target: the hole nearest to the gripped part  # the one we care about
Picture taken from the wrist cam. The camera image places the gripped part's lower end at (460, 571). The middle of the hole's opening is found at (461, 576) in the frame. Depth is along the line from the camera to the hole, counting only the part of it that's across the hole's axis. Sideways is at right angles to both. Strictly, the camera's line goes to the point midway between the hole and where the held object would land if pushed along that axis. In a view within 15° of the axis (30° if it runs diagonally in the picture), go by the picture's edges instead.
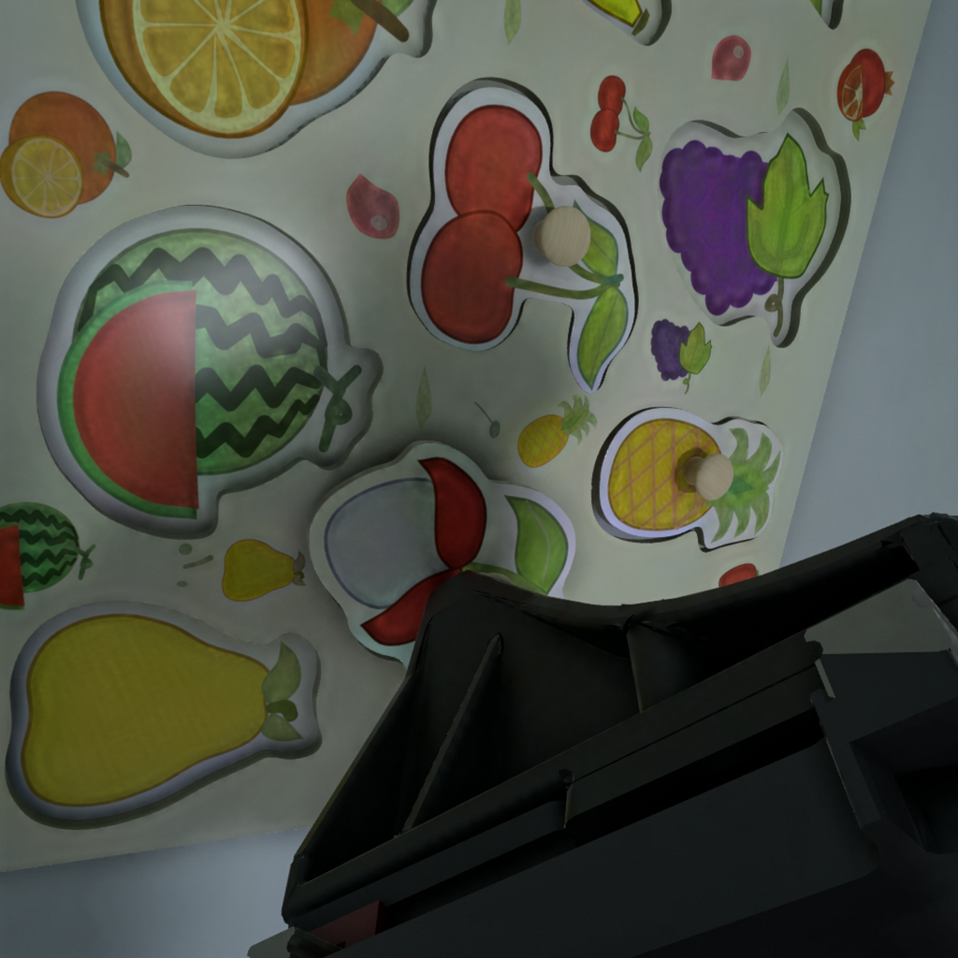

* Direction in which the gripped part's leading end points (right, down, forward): [-0.35, -0.23, 0.91]
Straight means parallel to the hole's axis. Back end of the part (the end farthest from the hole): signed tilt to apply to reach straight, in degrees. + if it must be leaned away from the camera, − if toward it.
6.5°
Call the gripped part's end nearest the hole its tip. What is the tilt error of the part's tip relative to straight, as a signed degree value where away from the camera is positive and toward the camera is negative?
+6.5°
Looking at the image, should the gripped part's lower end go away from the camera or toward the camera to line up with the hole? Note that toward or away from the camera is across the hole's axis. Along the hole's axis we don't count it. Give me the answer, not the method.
Away
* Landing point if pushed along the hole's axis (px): (449, 562)
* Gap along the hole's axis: 6.4 mm
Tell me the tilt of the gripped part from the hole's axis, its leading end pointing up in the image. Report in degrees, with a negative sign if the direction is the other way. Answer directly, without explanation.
+4.2
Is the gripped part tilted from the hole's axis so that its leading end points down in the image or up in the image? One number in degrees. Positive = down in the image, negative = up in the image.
-4.2
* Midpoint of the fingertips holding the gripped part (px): (498, 584)
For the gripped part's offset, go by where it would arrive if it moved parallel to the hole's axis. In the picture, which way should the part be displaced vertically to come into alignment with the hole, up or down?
Down
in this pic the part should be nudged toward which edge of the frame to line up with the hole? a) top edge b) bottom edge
b
